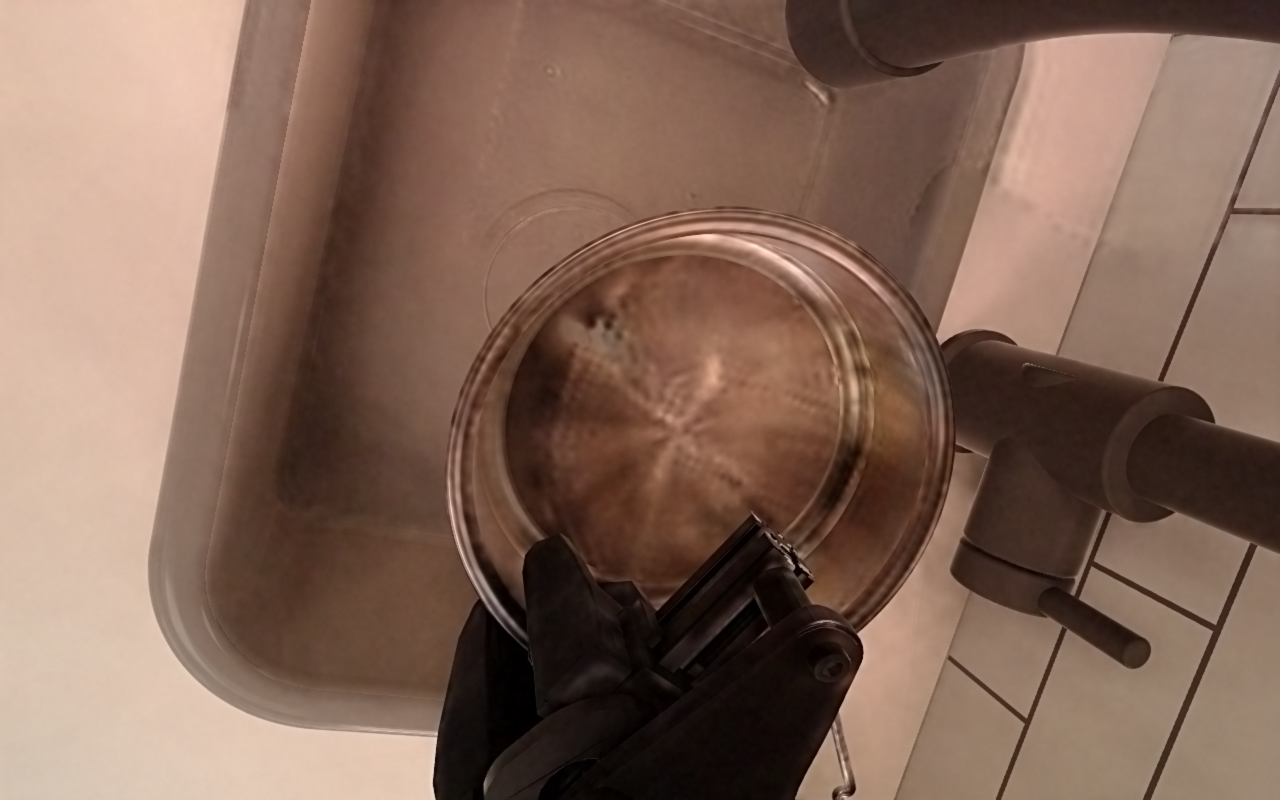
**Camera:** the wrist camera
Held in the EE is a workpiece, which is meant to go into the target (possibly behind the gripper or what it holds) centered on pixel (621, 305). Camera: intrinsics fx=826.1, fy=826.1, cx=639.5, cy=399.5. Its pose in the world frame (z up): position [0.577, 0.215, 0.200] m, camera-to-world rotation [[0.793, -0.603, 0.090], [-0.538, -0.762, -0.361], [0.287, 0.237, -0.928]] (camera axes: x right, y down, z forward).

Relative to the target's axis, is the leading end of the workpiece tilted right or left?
Right
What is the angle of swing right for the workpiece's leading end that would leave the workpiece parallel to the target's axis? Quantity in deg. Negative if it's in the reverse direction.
-5
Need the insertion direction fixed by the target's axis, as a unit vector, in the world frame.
[0.00, 0.00, -1.00]
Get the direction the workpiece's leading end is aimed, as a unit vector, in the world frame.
[0.10, -0.01, -0.99]
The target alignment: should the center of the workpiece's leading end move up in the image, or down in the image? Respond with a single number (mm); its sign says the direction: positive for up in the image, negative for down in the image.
23.1
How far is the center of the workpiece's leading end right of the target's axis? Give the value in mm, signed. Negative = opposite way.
4.6
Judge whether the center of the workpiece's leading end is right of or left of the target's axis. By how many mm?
Right, 4.6 mm
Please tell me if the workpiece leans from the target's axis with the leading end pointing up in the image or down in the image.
Up
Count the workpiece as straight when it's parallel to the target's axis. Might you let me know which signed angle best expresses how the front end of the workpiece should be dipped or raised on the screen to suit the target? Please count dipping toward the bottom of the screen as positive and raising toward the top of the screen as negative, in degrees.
+3°
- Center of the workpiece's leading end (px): (676, 426)
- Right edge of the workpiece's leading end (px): (855, 417)
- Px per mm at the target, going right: 3.9
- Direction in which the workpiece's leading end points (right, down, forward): [-0.20, -0.29, 0.94]
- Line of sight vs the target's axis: 17°
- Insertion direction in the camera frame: [-0.29, -0.24, 0.93]
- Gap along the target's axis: 29.1 mm
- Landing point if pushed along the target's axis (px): (639, 395)
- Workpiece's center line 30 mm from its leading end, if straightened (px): (729, 469)
